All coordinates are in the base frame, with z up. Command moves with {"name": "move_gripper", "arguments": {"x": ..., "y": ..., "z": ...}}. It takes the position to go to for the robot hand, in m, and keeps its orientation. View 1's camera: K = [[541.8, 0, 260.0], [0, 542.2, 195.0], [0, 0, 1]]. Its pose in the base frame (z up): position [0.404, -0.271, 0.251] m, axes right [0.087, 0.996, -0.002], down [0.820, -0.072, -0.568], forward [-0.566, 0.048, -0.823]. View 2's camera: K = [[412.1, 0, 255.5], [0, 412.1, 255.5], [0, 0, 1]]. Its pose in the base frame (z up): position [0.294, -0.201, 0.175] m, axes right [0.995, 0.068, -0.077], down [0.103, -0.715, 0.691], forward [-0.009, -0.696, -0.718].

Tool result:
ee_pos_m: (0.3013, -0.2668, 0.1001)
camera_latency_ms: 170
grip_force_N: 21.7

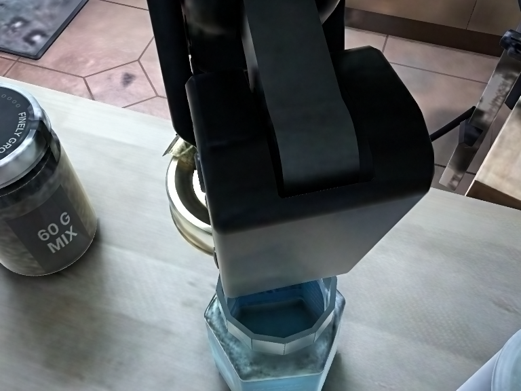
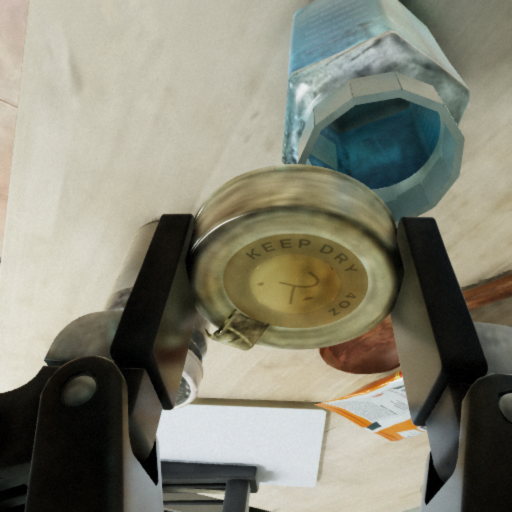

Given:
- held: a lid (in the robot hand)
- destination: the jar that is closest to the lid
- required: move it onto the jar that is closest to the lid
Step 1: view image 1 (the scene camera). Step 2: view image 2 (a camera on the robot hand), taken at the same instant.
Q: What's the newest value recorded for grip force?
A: 21.7 N
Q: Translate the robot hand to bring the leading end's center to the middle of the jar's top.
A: {"name": "move_gripper", "arguments": {"x": 0.3228, "y": -0.2570, "z": 0.0758}}
